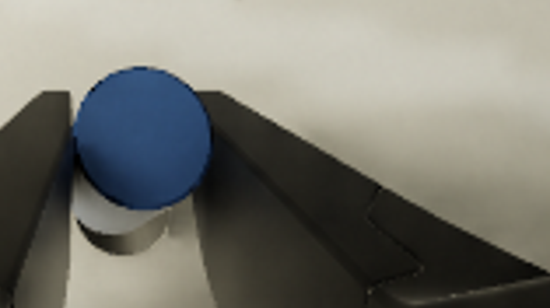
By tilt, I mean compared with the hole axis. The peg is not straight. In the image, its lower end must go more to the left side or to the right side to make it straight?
right
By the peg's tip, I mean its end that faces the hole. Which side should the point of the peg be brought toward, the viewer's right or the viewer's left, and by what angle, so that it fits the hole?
The viewer's right, 5°
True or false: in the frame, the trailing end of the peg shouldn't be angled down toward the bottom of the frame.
True
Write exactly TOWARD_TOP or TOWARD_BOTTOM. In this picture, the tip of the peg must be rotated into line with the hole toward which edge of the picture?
TOWARD_BOTTOM
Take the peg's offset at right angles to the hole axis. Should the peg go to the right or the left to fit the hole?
It should go to the right.
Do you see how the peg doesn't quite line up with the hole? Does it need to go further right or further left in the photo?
It needs to go further right.
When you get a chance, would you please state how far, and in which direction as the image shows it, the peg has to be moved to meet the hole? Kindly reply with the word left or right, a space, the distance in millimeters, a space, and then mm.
right 1.8 mm
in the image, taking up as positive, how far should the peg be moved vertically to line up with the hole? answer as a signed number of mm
-2.1 mm
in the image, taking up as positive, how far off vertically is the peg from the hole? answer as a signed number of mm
+2.1 mm
